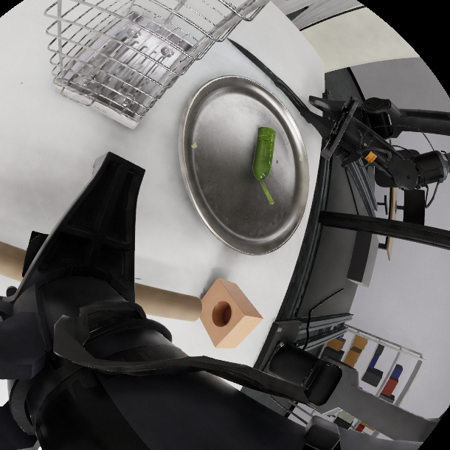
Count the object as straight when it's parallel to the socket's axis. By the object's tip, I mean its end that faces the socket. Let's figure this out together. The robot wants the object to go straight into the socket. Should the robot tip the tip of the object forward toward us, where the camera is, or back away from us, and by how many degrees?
Back away from us, 5 degrees.
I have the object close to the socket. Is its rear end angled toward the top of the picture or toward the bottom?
Bottom
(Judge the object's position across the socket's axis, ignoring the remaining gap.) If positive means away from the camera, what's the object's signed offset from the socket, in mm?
+3 mm
